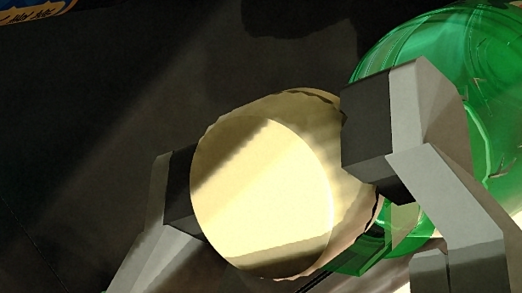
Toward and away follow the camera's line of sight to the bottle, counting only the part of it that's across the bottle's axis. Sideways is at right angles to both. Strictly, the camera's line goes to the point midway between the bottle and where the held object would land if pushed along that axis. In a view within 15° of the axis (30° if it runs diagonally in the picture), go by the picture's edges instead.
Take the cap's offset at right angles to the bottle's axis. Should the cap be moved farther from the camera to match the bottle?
Yes
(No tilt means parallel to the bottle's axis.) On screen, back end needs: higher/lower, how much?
Lower, 2.3°
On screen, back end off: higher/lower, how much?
Higher, 2.3°
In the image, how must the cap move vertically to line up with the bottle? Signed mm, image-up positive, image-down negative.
-10 mm
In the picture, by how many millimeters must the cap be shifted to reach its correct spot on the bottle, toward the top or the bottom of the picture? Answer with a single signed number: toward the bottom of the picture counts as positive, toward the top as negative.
+10 mm
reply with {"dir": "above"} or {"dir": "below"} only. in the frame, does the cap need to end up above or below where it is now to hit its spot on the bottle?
{"dir": "below"}
